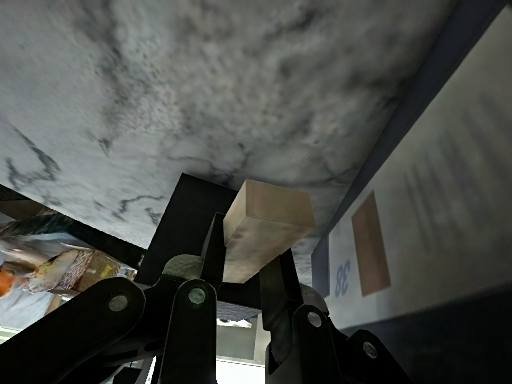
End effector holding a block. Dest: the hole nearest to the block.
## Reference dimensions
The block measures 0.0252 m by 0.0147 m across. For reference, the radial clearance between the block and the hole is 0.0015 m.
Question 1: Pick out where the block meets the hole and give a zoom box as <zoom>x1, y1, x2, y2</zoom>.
<zoom>170, 160, 310, 300</zoom>
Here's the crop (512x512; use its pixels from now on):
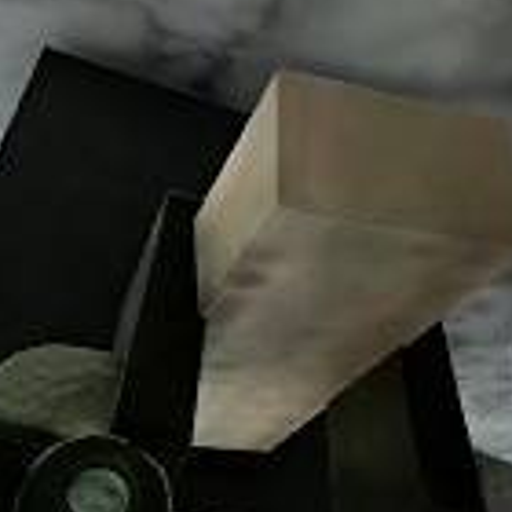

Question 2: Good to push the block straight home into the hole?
No. Twist the block 9 deg clockwise, as seen from its rear end. Then push it straight in.

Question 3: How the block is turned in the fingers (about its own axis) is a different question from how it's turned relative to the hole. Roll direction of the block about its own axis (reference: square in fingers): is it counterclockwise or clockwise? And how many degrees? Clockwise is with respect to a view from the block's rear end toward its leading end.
8 deg counterclockwise

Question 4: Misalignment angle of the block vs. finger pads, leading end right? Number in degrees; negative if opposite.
0
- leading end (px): (195, 399)
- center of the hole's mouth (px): (187, 411)
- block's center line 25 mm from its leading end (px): (242, 345)
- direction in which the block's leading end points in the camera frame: [-0.37, 0.56, 0.74]
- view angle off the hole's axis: 21 deg
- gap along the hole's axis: 5 mm
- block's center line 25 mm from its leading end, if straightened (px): (242, 346)
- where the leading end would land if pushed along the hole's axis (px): (187, 408)
